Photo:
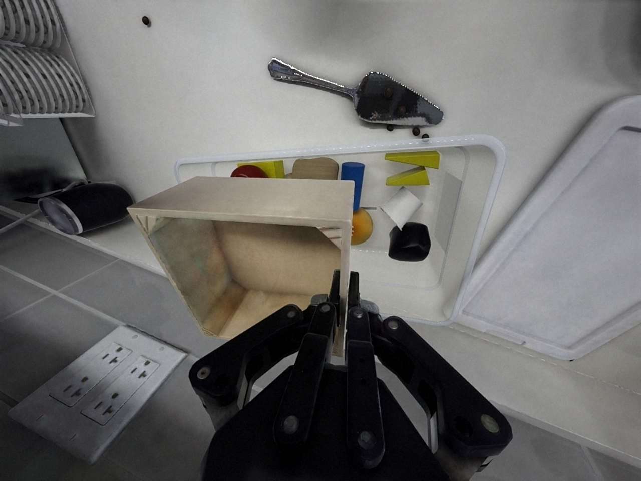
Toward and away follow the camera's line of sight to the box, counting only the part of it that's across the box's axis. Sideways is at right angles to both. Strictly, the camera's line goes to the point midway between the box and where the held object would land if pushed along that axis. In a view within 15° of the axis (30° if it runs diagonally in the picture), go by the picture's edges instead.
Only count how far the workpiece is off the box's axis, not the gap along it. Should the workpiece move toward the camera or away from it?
away

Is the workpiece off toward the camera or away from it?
toward

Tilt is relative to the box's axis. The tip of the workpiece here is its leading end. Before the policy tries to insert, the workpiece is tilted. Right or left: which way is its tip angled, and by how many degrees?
Left, 9 degrees

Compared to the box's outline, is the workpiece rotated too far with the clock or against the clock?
with

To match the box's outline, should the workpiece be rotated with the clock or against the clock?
against

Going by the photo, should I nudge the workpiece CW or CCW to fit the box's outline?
Nudge it 5° CCW.

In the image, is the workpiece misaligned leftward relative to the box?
Yes

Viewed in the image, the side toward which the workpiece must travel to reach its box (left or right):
Right

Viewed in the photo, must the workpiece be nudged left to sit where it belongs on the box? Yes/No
No
